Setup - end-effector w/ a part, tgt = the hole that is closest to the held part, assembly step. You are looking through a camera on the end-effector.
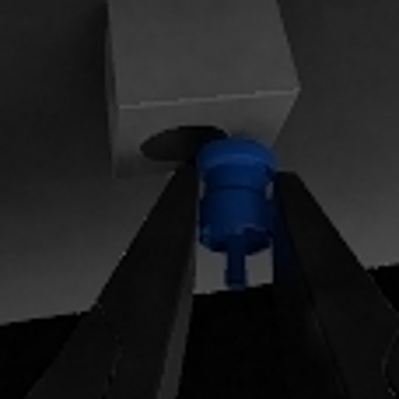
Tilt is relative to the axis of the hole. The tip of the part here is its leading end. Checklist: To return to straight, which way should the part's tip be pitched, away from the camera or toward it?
The tip should be pitched 8° toward the camera.
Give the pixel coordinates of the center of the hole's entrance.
(184, 143)
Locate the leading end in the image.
(235, 157)
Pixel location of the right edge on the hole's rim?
(227, 136)
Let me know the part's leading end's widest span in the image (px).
79 px
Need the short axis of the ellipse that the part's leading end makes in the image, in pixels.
38 px
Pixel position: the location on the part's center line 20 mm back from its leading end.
(235, 271)
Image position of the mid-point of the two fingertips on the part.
(241, 180)
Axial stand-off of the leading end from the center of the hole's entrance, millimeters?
4 mm
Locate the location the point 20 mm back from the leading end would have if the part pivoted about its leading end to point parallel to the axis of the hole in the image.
(259, 274)
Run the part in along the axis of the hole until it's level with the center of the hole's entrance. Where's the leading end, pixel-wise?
(231, 135)
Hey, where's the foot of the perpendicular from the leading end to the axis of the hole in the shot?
(187, 166)
